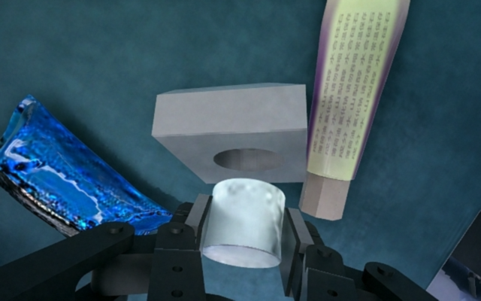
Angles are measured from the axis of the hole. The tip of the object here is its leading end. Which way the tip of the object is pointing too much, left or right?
It points too much to the right.

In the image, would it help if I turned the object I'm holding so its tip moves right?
No

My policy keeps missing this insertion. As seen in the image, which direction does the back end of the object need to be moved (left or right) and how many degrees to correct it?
Right, 5 degrees

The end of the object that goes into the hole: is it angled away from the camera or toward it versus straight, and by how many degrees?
Away from the camera, 13°

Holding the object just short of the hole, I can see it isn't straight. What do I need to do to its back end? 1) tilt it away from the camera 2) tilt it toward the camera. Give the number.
1

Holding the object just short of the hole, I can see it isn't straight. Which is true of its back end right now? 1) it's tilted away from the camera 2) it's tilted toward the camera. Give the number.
2
